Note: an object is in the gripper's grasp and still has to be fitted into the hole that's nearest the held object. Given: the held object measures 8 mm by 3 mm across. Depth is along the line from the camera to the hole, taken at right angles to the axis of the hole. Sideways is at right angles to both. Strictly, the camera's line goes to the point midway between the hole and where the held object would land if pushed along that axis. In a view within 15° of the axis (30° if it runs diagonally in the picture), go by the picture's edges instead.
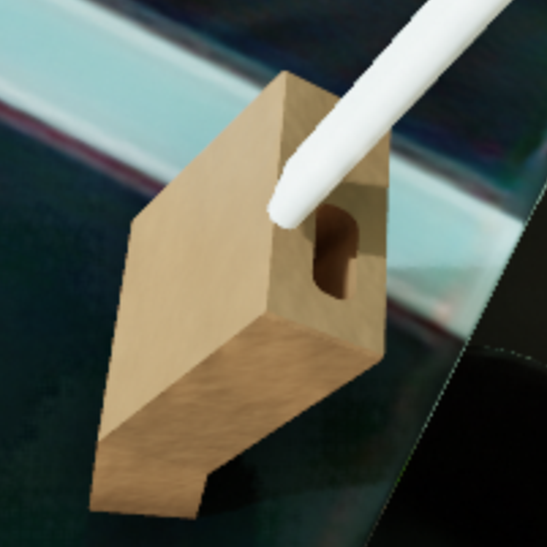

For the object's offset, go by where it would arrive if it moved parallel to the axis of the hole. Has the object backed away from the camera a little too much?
No
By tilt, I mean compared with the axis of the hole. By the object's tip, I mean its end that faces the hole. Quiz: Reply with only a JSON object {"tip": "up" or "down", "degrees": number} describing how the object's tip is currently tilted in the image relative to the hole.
{"tip": "down", "degrees": 5}
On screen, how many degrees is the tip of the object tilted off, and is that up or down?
5°, down
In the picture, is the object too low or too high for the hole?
It's too high in the picture.
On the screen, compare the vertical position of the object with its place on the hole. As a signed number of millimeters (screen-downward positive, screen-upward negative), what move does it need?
+6 mm
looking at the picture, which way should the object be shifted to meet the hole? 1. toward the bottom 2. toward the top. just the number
1
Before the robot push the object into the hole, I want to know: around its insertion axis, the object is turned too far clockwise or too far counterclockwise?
Too far clockwise
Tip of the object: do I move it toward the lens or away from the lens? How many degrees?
Toward the lens, 3°
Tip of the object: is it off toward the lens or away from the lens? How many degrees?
Away from the lens, 3°
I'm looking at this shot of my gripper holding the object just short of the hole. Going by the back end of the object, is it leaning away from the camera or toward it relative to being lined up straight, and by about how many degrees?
Toward the camera, 3°
